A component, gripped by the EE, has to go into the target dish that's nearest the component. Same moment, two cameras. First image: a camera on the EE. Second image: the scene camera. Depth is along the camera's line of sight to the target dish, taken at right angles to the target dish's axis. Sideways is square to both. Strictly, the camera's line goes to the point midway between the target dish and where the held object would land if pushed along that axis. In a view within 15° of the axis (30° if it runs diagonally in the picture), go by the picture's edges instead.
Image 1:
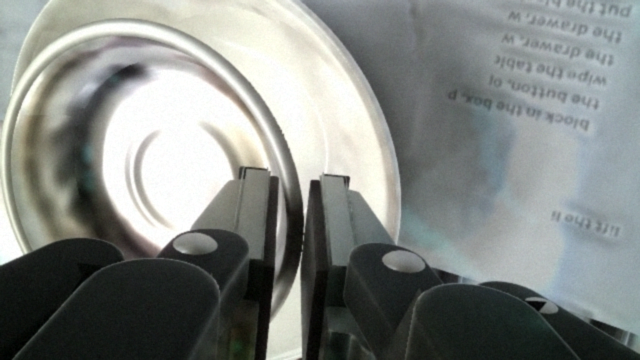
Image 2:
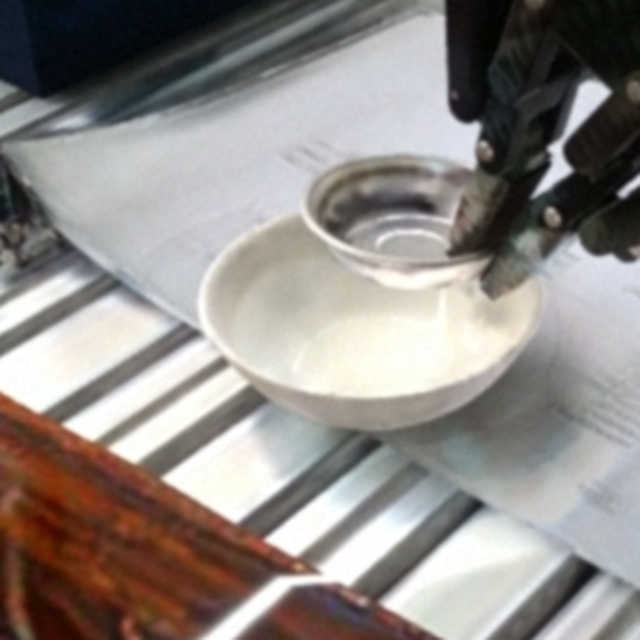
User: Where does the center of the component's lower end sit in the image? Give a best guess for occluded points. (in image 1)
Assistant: [183, 179]
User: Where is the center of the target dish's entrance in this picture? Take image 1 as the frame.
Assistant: [183, 179]
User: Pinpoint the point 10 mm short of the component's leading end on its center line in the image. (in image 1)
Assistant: [154, 193]
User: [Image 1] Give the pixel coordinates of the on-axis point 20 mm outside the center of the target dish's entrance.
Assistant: [128, 212]
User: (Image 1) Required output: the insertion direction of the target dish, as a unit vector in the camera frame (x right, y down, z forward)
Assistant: [0.40, -0.34, 0.85]
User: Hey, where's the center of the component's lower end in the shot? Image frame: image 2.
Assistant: [413, 251]
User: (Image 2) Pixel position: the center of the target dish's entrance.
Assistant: [372, 291]
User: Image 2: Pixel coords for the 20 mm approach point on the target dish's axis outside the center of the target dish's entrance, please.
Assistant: [370, 235]
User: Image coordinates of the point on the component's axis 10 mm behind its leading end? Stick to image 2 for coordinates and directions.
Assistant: [414, 221]
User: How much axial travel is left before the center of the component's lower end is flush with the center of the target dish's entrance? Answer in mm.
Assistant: 14 mm
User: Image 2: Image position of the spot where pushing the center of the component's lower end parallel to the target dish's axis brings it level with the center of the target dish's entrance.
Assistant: [414, 291]
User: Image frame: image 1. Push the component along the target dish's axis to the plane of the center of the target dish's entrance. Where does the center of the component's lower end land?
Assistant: [221, 157]
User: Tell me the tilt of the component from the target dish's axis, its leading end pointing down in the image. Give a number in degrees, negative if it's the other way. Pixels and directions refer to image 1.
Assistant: 4
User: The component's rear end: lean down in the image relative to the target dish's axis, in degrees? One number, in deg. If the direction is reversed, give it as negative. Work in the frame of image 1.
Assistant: -4
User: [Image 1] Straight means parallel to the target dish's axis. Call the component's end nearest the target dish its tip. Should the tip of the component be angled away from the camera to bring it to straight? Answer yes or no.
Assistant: no
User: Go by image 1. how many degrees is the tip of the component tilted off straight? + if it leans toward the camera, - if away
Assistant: -4°
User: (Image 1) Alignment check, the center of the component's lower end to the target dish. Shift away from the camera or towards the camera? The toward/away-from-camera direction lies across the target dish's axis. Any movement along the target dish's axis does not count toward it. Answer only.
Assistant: away
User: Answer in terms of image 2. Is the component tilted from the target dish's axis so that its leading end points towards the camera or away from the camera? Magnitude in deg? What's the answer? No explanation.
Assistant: towards, 4 deg
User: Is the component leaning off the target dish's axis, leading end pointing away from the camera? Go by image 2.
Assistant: no
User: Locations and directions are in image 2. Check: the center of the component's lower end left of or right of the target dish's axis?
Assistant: right
